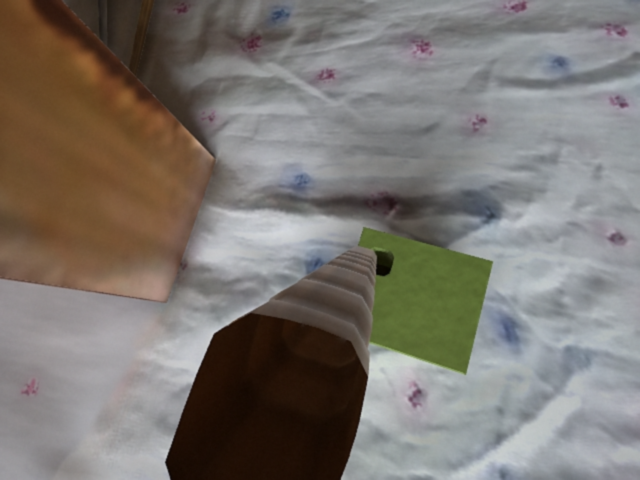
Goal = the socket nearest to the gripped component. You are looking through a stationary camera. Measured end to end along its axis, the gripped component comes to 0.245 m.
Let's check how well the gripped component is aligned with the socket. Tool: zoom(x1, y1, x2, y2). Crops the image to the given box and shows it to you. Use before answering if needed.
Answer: zoom(300, 170, 430, 300)
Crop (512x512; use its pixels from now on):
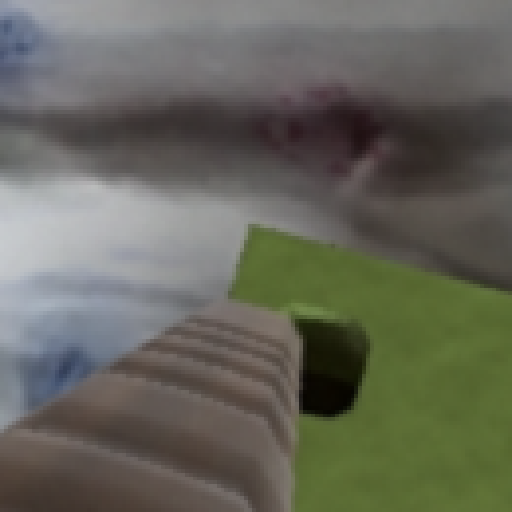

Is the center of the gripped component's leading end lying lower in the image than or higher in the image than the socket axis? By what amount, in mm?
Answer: Lower, 2 mm

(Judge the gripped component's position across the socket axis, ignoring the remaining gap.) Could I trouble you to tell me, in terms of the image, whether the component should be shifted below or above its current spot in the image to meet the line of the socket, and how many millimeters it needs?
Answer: Above, 2 mm

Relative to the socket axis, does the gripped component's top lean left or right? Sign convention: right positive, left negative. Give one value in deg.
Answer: 1

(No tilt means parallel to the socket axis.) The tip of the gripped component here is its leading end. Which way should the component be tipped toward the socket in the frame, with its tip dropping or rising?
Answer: dropping

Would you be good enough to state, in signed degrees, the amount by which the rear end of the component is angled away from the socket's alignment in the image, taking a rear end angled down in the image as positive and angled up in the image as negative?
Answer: +15°

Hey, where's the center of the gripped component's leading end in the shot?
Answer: (241, 357)

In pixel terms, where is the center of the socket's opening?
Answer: (311, 360)

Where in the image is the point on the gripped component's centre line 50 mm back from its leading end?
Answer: (174, 475)

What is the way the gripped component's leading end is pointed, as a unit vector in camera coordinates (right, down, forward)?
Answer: [0.15, -0.02, 0.99]

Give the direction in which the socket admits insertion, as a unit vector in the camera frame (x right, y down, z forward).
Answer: [0.16, 0.23, 0.96]

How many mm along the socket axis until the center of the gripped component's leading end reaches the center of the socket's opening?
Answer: Hard to tell from nearly end-on: roughly 10 to 23 mm. A side view would settle it.

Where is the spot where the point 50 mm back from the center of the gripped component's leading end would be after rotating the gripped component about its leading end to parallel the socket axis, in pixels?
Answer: (151, 90)

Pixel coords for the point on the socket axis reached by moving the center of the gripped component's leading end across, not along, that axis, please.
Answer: (307, 318)

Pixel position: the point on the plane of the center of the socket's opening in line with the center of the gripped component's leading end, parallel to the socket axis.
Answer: (253, 394)

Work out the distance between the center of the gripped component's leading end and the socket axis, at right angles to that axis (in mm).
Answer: 5 mm
